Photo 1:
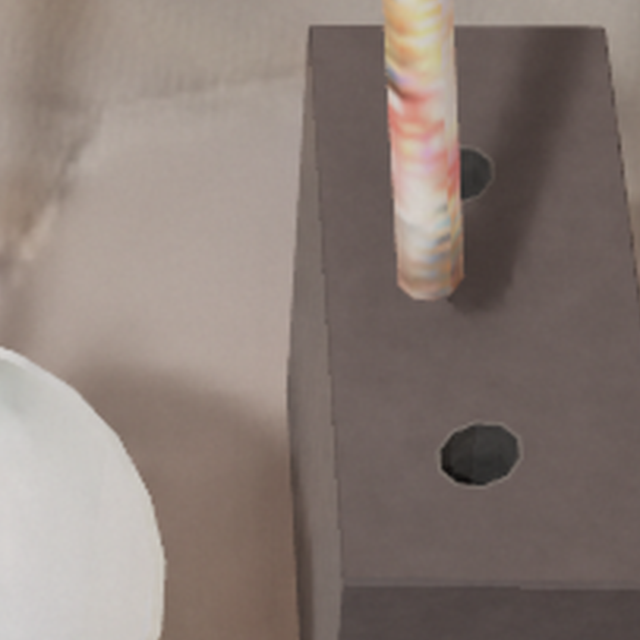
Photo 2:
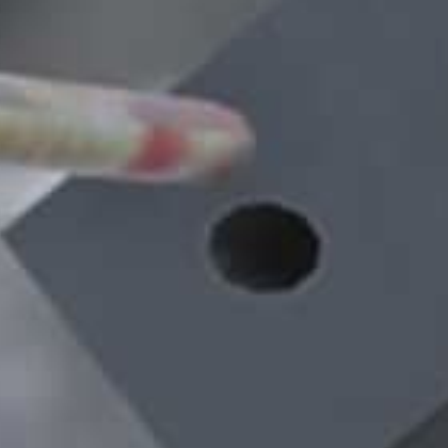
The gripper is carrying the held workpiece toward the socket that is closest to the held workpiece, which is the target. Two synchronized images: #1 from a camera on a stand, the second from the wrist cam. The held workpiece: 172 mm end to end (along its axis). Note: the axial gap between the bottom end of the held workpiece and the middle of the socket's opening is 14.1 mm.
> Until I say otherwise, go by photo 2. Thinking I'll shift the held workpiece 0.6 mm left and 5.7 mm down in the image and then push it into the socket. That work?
No. Tilt the held workpiece's rear end 7° right, pivoting on its leading end. Then make that move, and guide it straight in.

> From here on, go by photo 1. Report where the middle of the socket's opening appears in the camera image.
(479, 454)

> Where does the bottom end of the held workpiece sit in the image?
(431, 279)

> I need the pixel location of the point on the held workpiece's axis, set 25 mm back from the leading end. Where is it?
(419, 42)

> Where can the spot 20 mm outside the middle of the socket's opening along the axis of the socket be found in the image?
(499, 261)

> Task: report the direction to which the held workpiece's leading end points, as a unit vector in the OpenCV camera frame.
[0.17, 0.68, 0.71]

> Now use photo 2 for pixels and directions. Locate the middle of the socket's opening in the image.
(264, 247)

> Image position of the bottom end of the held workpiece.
(209, 144)

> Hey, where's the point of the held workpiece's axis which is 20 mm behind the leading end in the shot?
(61, 128)

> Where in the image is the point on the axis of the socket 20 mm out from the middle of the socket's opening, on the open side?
(172, 252)

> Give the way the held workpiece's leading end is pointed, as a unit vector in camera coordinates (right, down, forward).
[0.53, 0.17, 0.83]

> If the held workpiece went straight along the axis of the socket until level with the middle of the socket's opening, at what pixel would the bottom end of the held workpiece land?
(271, 146)

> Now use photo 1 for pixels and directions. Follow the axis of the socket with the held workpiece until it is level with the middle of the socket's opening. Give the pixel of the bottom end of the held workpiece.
(419, 413)
